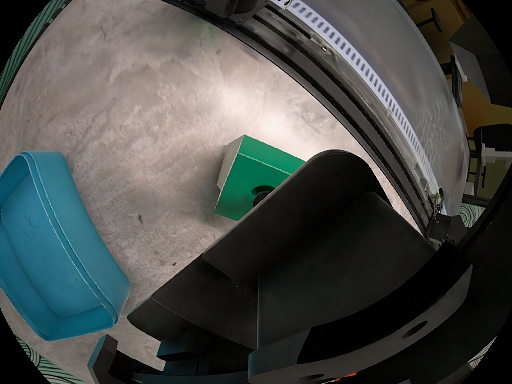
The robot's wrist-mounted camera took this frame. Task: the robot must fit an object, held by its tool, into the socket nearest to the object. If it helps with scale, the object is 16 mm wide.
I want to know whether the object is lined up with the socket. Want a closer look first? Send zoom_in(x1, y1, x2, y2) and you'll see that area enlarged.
zoom_in(200, 150, 300, 250)
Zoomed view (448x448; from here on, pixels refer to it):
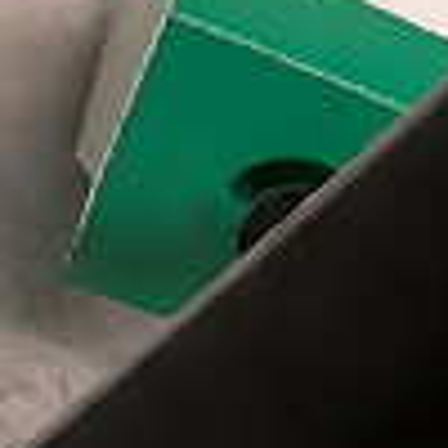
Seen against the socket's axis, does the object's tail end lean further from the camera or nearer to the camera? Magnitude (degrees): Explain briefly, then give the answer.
If it were straight, the object would be seen about 42° from end-on
It's seen about 27° from end-on
Its tail end leans 42 - 27 = 15° nearer to the camera, so its leading end points further from the camera
=> 15 degrees nearer
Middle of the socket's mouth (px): [292, 215]
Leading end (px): [294, 232]
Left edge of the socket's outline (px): [219, 210]
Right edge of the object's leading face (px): [349, 233]
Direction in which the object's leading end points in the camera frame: [-0.01, -0.41, 0.91]
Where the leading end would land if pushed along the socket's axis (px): [295, 215]
